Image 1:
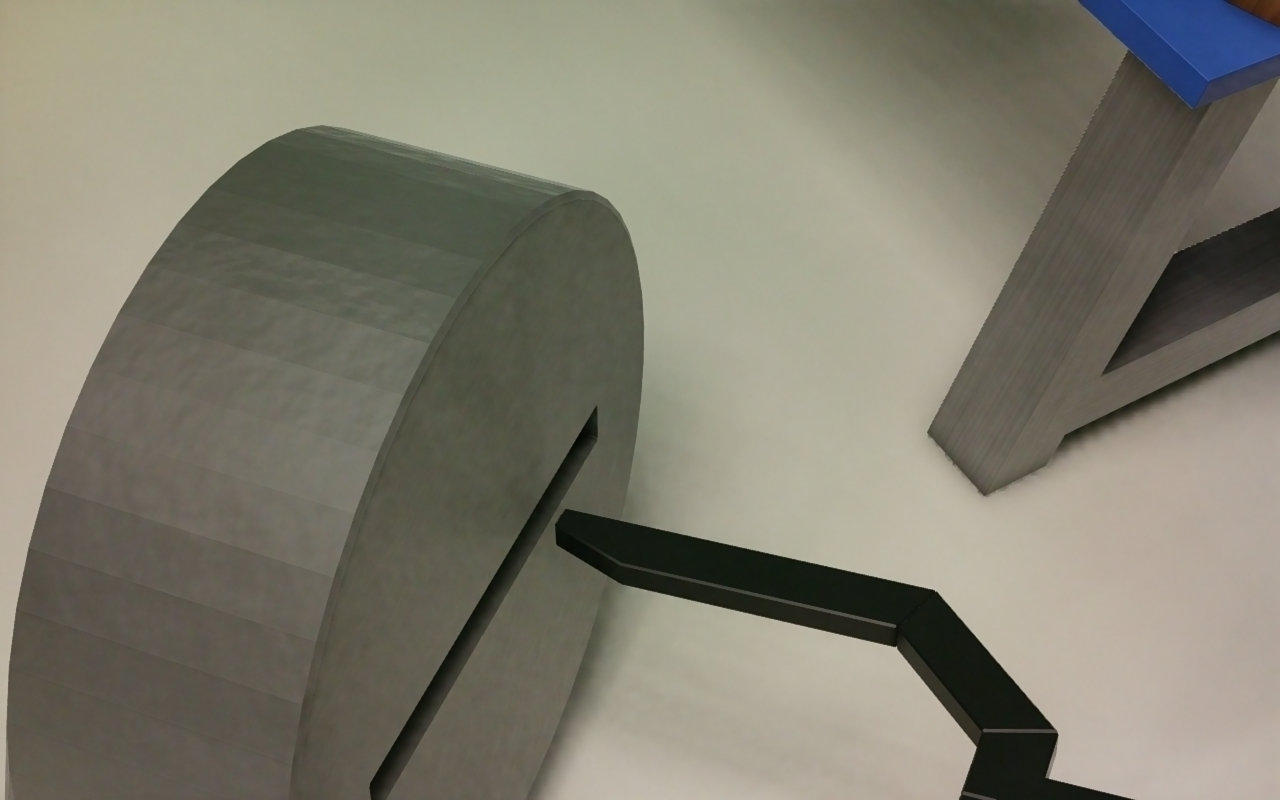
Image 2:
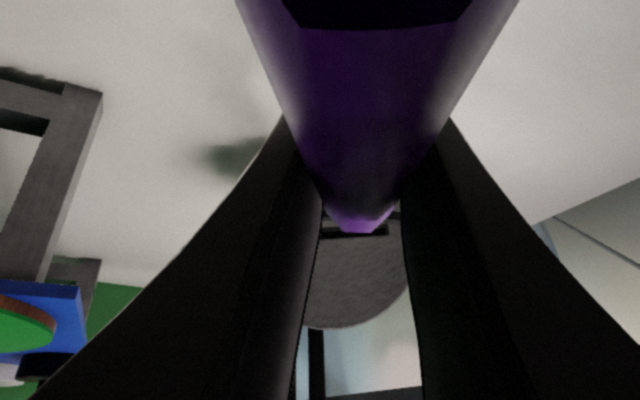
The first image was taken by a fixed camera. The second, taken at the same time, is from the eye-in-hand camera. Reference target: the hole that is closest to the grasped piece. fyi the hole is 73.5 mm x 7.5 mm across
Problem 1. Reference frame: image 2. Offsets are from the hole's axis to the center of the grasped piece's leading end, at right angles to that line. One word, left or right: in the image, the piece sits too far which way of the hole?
right

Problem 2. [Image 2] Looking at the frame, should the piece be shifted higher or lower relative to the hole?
Higher

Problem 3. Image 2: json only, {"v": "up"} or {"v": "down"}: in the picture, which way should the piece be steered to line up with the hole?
{"v": "up"}

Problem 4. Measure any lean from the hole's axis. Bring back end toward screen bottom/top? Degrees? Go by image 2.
Toward screen top, 4.7°

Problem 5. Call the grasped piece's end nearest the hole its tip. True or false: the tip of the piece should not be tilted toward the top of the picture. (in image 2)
True

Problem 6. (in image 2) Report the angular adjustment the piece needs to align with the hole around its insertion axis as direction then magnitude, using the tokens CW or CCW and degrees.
CCW 6.4
